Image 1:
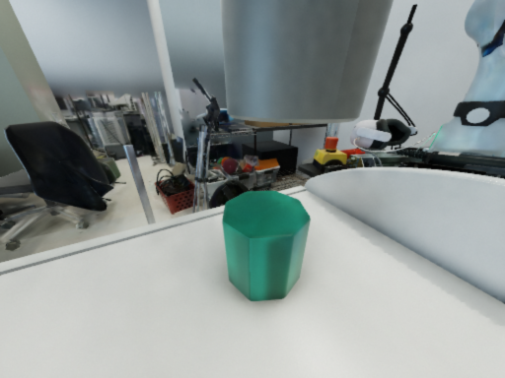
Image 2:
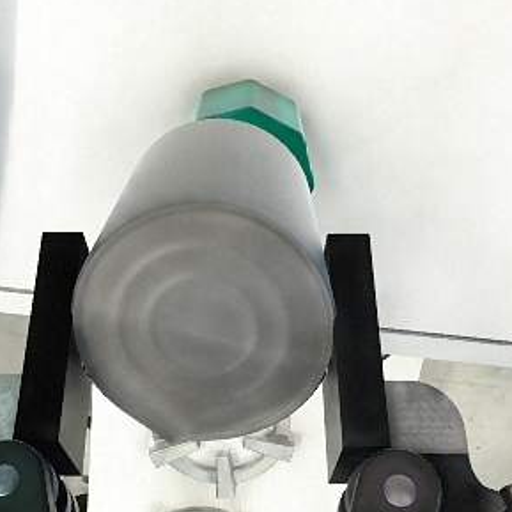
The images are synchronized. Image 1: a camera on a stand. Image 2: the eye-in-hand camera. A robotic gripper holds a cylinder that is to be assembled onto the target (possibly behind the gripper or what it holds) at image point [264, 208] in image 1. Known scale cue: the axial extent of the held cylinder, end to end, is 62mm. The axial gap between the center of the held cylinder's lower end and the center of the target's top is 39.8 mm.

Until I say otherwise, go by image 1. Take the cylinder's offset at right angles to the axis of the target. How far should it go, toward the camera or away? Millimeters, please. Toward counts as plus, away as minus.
-0.9 mm

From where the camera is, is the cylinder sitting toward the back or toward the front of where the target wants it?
front

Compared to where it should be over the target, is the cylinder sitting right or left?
right

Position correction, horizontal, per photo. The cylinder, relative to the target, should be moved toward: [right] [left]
Left
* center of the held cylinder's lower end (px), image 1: (288, 116)
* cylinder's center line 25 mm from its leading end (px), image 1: (298, 20)
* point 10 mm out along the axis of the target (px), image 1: (265, 189)
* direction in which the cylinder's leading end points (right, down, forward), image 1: [-0.01, 0.88, 0.47]
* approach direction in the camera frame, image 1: [0.01, 0.89, 0.45]
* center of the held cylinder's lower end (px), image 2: (218, 209)
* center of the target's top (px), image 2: (242, 179)
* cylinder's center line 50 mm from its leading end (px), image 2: (205, 299)
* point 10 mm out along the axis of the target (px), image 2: (241, 191)
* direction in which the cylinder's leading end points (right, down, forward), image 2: [0.07, -0.39, 0.92]
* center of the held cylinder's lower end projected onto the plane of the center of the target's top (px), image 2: (223, 160)
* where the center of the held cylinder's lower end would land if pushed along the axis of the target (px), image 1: (281, 210)

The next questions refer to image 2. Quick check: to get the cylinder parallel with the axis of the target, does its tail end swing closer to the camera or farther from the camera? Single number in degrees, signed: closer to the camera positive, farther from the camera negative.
-2

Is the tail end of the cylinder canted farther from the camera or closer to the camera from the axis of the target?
closer
